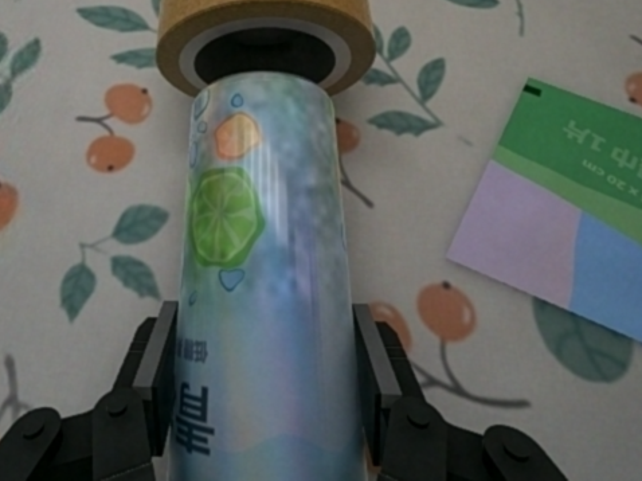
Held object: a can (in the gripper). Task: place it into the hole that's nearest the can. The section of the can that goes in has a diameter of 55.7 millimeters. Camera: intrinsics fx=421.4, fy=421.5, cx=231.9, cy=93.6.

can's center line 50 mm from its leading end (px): (263, 227)
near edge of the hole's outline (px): (263, 27)
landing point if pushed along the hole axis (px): (261, 72)
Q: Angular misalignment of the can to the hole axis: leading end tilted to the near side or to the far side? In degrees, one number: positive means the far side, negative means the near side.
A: 0
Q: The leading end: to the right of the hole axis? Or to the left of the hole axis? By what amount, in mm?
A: left, 1 mm
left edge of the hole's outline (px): (194, 69)
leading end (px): (261, 99)
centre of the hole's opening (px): (264, 67)
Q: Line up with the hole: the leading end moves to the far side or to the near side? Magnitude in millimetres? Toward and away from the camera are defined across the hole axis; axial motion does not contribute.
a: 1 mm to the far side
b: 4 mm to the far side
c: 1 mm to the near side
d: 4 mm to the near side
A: d
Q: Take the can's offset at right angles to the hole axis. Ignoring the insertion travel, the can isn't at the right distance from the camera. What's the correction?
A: Bring it closer to the camera.
